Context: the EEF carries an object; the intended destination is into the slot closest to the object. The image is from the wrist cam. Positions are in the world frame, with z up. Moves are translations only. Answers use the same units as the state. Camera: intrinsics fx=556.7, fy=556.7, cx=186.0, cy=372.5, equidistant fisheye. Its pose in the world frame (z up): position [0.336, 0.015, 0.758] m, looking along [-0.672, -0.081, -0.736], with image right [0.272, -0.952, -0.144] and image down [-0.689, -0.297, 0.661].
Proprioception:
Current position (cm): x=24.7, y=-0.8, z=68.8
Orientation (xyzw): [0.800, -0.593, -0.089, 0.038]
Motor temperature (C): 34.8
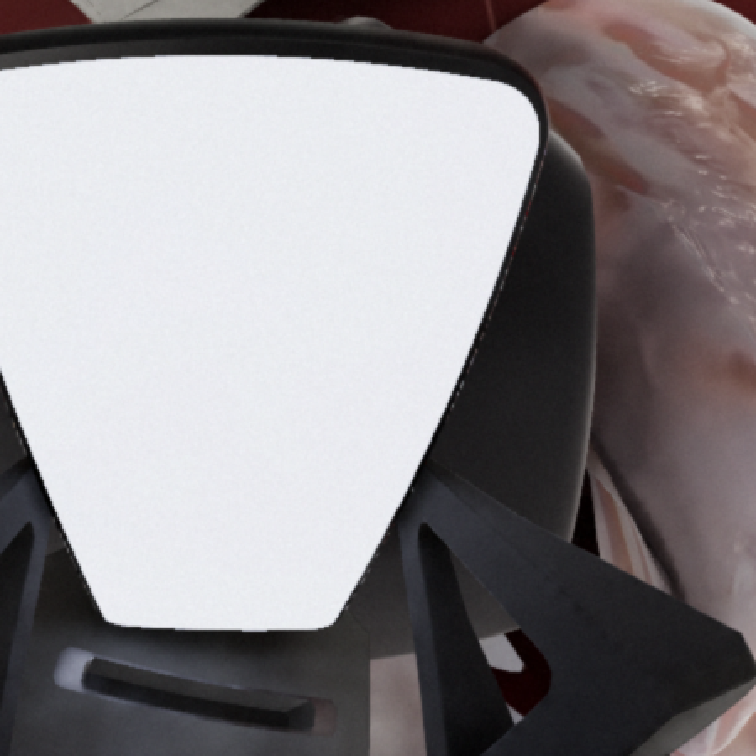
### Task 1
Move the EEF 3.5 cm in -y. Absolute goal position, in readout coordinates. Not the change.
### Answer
x=24.7, y=-4.3, z=68.8
